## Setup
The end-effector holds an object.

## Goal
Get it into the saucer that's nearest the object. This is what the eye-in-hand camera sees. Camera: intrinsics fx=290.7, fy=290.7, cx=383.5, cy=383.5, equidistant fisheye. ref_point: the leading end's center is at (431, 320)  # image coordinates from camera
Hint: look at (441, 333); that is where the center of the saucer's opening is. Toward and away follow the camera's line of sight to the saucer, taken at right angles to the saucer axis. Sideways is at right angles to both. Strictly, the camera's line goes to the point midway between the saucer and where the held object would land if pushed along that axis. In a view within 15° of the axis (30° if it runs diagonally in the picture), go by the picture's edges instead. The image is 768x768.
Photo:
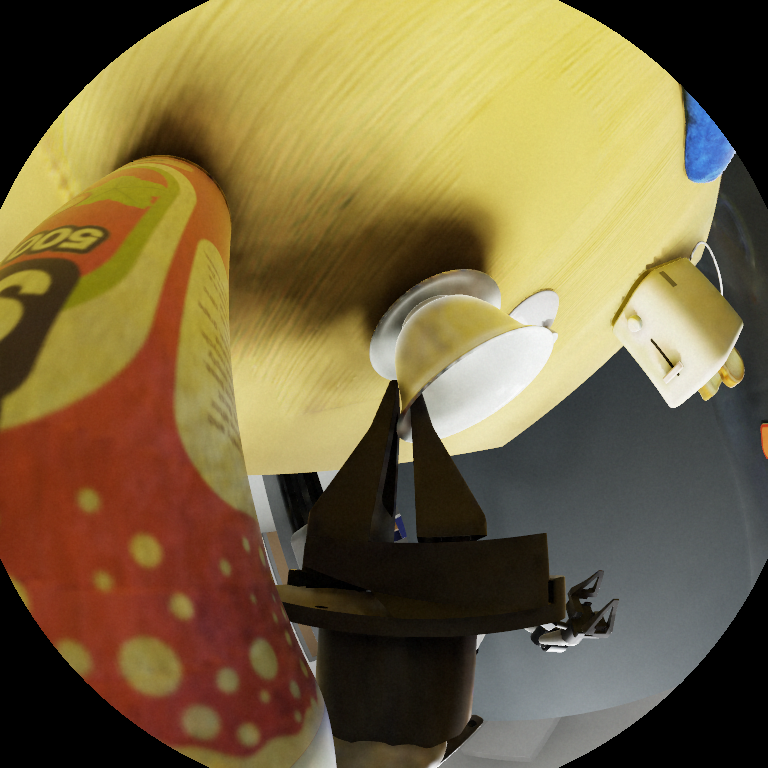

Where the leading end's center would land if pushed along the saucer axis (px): (430, 319)
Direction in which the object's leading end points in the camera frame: [-0.38, -0.78, 0.50]
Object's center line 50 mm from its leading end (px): (479, 390)
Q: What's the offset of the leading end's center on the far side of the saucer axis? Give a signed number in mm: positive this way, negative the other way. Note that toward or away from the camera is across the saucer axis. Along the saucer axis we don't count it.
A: -17.5
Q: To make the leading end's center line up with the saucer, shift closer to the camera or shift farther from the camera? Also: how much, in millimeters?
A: Farther, 17.5 mm
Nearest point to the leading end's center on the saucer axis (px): (441, 333)
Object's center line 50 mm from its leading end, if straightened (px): (479, 390)
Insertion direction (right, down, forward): [-0.38, -0.77, 0.51]
